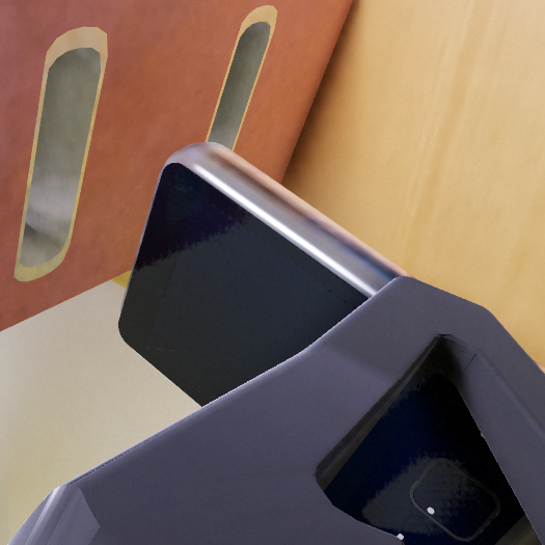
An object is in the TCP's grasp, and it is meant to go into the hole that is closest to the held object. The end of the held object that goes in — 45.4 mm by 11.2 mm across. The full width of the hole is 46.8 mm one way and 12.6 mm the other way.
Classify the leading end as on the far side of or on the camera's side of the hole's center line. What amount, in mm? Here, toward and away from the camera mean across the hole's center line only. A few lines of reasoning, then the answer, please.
Leading end at (149, 235), hole at (58, 167)
Gap along the axis ≈ 22.6 mm
Pushed straight in, it lands at (63, 171)
Its miss has a component of 6.2 px away from the camera
Scale that way ≈ 3.24 px/mm
Offset = 6.2 / 3.24 = 1.9 mm
So: Far side, 1.9 mm

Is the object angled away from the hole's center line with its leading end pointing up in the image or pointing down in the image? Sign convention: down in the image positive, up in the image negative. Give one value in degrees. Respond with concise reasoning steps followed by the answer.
Leading end at (149, 235)
50 mm back along its center line: (372, 407)
If it were straight, that would be at (374, 403)
The difference has a component of 4.5 px down in the image
At about 6.22 px/mm, that's 4.5 / 6.22 = 0.7 mm
Its rear end leans asin(0.7 / 50) = 1° that way, so its leading end points up in the image
So: -1

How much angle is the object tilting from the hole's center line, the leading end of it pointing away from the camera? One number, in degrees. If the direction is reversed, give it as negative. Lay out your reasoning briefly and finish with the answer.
Leading end at (149, 235)
50 mm back along its center line: (372, 407)
If it were straight, that would be at (374, 403)
The difference has a component of 0.1 px away from the camera
At about 0.68 px/mm, that's 0.1 / 0.68 = 0.1 mm
Its rear end leans asin(0.1 / 50) = 0° that way
So: 0

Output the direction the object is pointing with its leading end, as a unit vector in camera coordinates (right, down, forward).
[-0.76, -0.59, 0.29]
